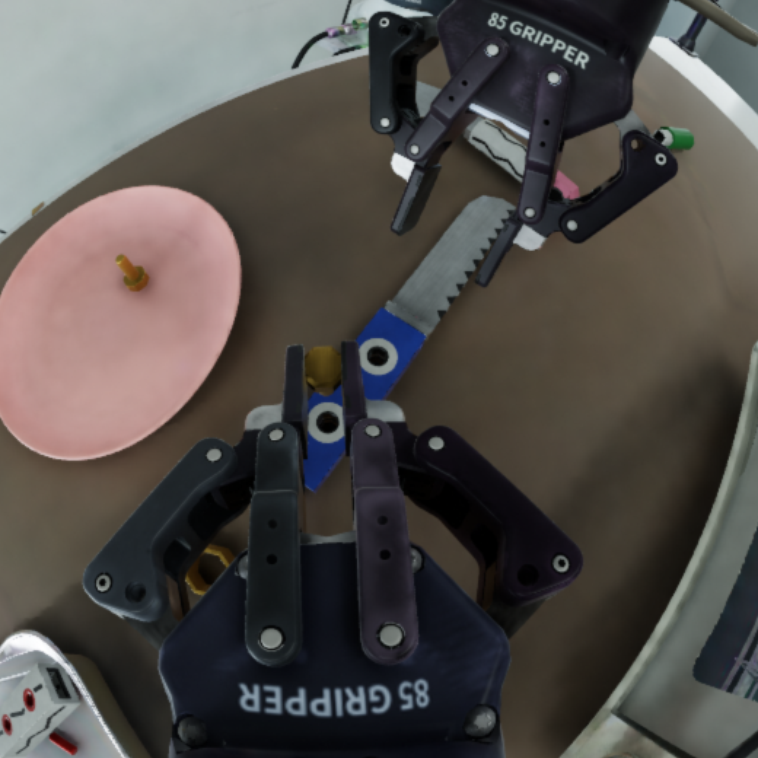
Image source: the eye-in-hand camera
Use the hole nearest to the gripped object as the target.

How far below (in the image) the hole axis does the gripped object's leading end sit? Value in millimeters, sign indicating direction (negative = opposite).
-9

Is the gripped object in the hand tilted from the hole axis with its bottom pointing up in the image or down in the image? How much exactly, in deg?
1° up

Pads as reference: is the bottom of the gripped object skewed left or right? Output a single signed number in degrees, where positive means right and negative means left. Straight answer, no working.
1
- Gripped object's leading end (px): (326, 388)
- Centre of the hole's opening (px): (327, 422)
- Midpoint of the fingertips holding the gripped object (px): (323, 361)
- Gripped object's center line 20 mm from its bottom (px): (324, 374)

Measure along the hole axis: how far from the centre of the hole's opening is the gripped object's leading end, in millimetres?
Can't tell exactly from nearly end-on: about 11 to 32 mm. A look from the side would help.
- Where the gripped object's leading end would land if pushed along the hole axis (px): (328, 405)
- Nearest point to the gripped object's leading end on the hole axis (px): (325, 408)
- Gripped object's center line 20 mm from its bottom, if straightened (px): (324, 373)
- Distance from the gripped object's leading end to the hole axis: 9 mm
